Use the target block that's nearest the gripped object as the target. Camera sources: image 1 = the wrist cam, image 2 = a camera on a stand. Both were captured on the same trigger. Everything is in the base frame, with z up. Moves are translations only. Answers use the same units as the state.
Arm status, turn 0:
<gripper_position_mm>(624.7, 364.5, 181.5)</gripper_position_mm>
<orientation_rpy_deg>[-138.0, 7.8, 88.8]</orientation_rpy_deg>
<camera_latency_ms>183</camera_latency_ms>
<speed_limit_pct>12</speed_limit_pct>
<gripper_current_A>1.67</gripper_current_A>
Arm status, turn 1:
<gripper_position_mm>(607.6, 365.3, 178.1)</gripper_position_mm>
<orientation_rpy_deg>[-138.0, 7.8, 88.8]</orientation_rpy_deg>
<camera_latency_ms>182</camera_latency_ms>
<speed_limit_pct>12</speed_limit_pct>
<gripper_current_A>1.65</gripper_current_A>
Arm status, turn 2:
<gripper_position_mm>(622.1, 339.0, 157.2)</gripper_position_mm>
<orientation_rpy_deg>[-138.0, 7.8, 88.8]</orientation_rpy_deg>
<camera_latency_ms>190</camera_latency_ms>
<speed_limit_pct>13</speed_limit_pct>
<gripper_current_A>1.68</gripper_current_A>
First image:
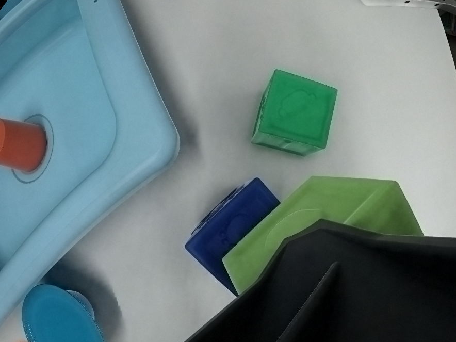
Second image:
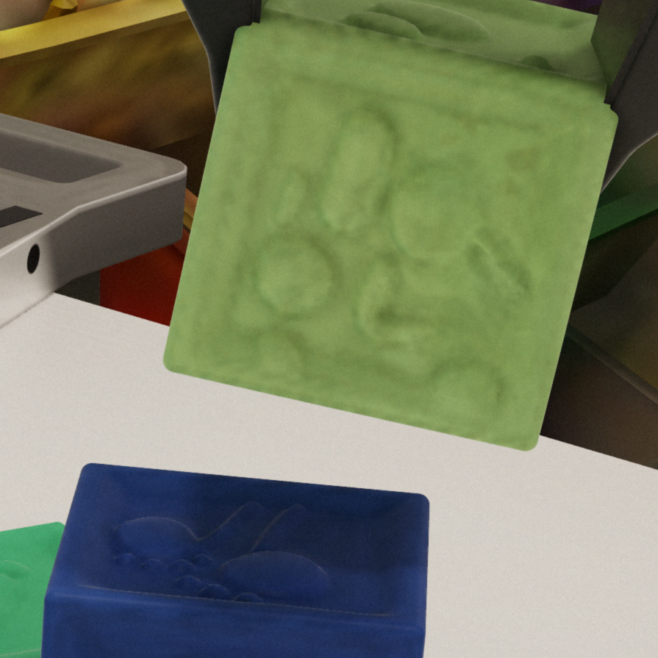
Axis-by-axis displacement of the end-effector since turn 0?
(-2.6, -25.5, -24.3)
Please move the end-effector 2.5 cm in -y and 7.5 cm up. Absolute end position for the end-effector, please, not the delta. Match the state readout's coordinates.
(622.1, 314.0, 232.2)
